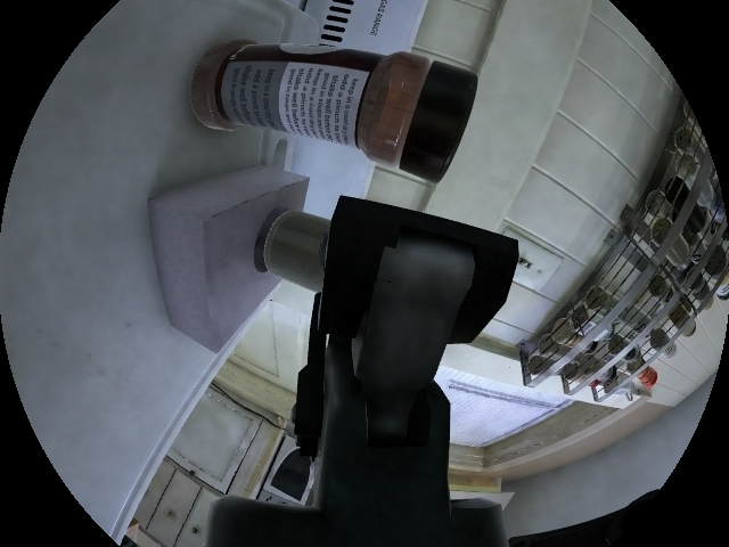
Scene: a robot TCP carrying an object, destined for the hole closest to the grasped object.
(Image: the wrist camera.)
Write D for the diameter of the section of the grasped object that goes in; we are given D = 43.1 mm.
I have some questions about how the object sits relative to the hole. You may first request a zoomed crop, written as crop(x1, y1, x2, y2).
crop(210, 190, 340, 320)
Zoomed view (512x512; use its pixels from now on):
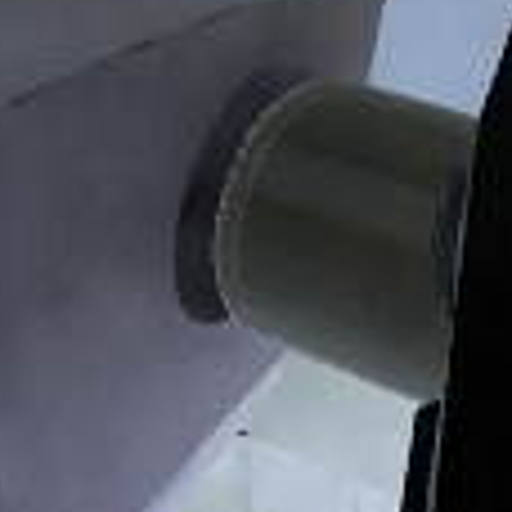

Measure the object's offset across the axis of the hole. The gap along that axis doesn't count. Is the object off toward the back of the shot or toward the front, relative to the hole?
Toward the back

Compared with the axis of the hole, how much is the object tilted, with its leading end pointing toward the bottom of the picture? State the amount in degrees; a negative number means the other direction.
+1

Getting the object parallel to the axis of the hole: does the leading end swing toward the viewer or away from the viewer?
toward

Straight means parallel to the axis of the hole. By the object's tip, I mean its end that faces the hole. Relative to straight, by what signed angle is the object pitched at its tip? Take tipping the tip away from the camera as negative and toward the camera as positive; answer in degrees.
-8°
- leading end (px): x=284, y=202
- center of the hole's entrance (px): x=252, y=191
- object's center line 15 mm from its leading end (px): x=362, y=229
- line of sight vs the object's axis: 60 degrees
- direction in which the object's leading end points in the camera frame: [-0.93, -0.33, 0.17]
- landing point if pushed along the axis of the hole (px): x=265, y=195
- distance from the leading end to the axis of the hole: 0.55 cm
